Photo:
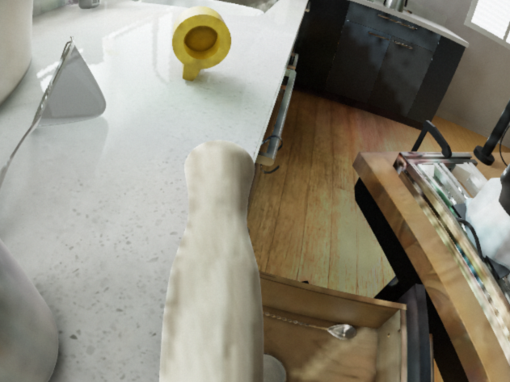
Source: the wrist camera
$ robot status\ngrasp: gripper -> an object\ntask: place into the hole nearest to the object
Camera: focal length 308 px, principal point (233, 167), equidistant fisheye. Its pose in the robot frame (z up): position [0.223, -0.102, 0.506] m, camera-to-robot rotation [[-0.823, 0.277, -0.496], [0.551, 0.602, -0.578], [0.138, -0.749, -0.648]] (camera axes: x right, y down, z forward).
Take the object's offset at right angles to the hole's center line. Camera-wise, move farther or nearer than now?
Farther

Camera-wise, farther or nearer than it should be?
Nearer

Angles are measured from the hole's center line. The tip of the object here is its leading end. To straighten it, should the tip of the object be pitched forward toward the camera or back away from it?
The tip should be pitched back away from the camera.

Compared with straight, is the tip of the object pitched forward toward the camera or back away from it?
The tip is pitched forward toward the camera.

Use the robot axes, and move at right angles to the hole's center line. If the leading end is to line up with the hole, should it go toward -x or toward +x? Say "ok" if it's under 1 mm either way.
-x

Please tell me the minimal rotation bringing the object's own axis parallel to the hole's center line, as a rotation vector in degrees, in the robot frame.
[5, -2, 9]

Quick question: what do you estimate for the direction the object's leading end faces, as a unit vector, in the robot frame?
[-0.55, -0.83, 0.10]

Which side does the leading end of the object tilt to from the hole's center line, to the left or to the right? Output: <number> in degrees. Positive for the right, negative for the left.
+10

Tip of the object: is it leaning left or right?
Right.
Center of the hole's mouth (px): (201, 42)
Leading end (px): (219, 161)
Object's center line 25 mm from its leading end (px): (218, 197)
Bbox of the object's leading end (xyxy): [188, 138, 251, 182]
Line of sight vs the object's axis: 46 degrees
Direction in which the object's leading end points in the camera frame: [0.00, -0.73, 0.69]
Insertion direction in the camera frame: [-0.16, -0.66, 0.73]

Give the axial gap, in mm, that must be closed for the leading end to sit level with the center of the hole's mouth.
Hard to tell at this size: about 210 to 248 mm. A closer look would settle it.
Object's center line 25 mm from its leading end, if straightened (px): (226, 194)
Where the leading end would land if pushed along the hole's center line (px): (196, 37)
